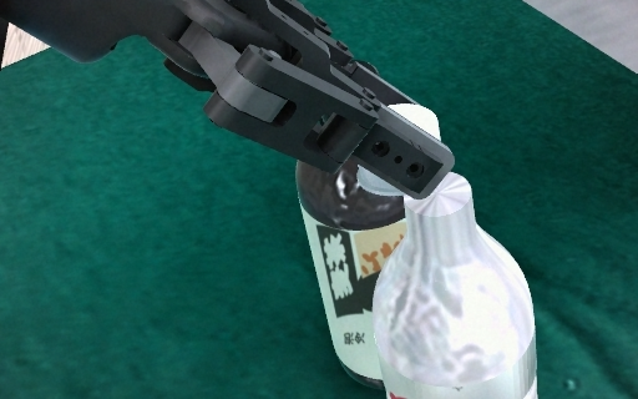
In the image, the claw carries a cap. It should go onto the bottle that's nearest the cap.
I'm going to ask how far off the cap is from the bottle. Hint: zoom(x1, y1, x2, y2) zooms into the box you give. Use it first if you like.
zoom(310, 70, 530, 290)
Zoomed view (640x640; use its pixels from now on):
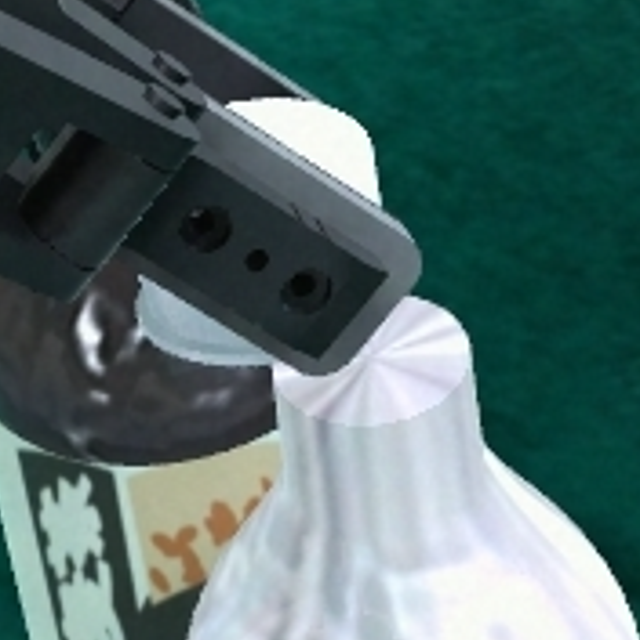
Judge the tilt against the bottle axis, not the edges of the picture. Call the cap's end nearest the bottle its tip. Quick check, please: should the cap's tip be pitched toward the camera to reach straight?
No
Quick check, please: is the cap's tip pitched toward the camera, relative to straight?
Yes
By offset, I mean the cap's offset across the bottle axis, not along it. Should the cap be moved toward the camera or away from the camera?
toward the camera
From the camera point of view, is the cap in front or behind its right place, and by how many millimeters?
Behind, 4 mm
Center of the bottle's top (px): (370, 357)
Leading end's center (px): (268, 298)
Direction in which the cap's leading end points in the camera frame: [0.16, 0.86, 0.49]
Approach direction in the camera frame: [0.15, 0.74, 0.66]
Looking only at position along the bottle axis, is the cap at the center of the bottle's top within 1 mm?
No
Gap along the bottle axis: 8 mm
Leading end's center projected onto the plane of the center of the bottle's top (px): (274, 346)
